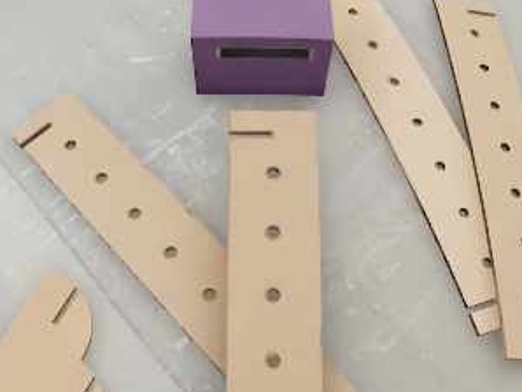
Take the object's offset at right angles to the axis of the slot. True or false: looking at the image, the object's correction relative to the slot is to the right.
False
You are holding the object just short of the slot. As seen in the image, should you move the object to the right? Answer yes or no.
No
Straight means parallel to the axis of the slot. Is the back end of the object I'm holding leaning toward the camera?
No.
